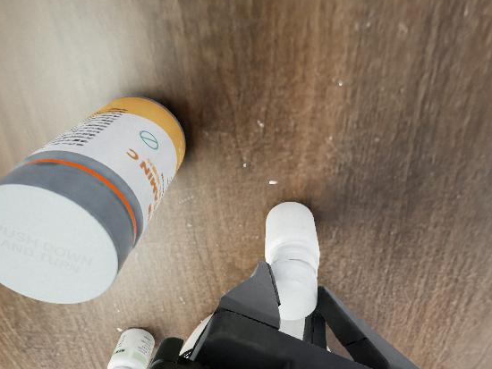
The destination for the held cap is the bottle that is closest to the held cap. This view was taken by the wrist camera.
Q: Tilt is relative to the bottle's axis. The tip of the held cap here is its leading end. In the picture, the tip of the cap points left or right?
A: right
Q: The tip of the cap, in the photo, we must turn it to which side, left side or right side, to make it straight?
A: left
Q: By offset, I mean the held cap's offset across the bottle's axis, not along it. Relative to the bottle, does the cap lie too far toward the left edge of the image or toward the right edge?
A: It lies too far toward the left edge.
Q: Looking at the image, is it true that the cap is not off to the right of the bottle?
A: Yes
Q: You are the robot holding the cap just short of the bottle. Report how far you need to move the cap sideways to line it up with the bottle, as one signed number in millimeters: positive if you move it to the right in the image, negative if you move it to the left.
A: +2.6 mm
